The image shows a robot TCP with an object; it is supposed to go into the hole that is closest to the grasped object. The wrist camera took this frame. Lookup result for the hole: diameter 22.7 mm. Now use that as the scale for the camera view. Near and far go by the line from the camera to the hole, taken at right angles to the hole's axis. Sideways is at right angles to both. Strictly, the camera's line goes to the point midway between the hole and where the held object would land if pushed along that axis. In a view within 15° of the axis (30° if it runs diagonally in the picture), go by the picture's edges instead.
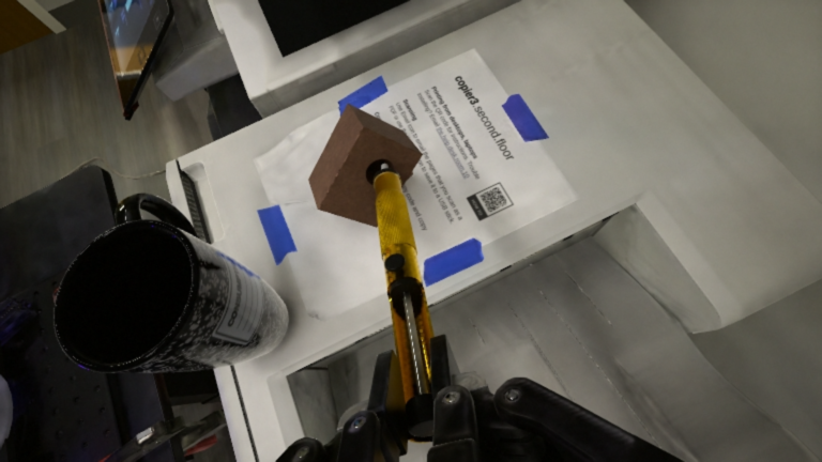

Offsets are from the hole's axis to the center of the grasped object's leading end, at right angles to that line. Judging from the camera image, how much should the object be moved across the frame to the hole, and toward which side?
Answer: 5.2 mm toward the left

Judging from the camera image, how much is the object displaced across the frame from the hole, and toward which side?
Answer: 5.2 mm toward the right

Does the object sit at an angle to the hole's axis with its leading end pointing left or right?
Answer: Right

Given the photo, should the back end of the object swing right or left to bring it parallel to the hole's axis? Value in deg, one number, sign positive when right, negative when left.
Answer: +12

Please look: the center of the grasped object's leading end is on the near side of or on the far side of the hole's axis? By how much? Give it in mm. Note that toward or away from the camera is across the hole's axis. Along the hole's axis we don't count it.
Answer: Near side, 3.7 mm
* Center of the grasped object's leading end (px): [384, 166]
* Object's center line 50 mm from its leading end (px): [391, 206]
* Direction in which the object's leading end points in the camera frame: [-0.14, -0.65, 0.75]
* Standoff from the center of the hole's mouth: 1.1 mm
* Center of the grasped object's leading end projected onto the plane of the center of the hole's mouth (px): [384, 165]
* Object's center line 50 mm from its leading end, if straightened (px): [407, 202]
